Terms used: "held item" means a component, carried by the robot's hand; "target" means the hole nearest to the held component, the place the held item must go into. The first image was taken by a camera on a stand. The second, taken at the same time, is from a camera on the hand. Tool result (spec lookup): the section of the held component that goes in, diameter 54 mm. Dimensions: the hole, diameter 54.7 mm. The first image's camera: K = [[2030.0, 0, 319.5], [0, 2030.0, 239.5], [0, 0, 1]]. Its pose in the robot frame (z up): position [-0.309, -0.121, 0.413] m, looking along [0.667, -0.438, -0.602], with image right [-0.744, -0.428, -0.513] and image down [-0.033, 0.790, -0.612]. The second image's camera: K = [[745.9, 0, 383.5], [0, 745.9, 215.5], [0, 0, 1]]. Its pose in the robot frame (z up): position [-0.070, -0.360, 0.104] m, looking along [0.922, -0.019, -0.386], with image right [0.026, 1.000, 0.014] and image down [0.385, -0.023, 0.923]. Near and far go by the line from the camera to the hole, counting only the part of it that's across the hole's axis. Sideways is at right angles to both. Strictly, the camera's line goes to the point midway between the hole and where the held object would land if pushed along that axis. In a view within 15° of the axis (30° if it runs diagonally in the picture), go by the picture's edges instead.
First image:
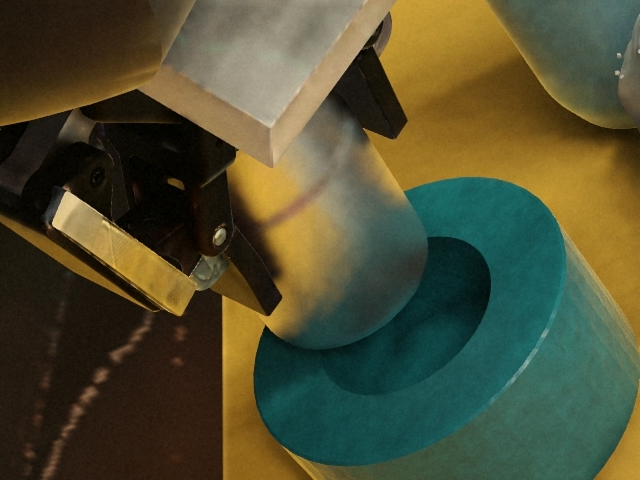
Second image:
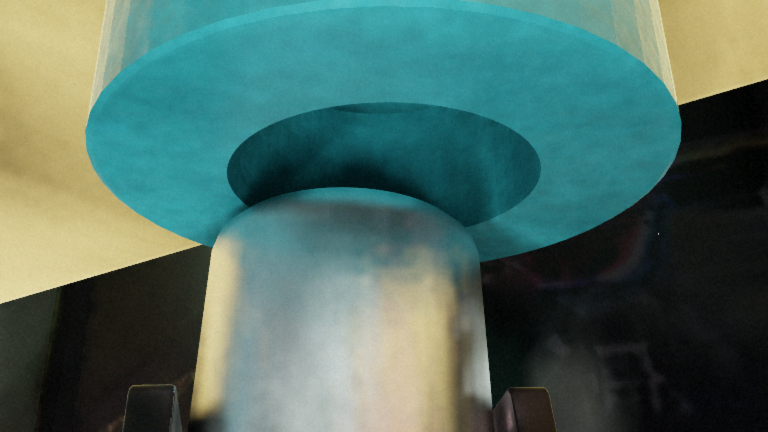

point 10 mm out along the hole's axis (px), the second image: x=384, y=236

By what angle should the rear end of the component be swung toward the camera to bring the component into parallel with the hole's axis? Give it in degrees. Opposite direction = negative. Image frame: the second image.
-5

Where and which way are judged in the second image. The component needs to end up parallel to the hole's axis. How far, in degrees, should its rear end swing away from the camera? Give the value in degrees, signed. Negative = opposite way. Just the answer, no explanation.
5
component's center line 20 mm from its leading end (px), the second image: x=344, y=335
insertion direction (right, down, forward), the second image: [-0.01, -0.92, 0.39]

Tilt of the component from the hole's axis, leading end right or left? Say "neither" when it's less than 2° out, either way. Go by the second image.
neither
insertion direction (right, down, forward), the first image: [0.51, 0.61, 0.60]
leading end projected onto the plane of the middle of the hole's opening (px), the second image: x=346, y=231
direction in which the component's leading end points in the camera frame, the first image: [0.45, 0.61, 0.65]

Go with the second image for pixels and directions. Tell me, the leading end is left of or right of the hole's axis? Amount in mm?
7.1 mm left

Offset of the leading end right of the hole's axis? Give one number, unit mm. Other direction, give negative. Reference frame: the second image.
-7.1
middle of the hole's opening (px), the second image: x=384, y=183
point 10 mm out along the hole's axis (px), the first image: x=385, y=292
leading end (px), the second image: x=346, y=241

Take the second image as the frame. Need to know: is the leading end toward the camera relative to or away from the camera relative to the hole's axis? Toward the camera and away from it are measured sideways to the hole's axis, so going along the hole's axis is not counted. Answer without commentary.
away
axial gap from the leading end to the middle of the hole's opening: 2.2 mm
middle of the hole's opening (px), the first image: x=403, y=314
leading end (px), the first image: x=350, y=281
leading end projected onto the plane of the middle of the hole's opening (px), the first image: x=354, y=286
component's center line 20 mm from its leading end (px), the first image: x=319, y=239

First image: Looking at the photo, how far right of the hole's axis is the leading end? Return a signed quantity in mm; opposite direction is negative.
-5.6

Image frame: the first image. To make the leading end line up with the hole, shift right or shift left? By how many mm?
5.6 mm right
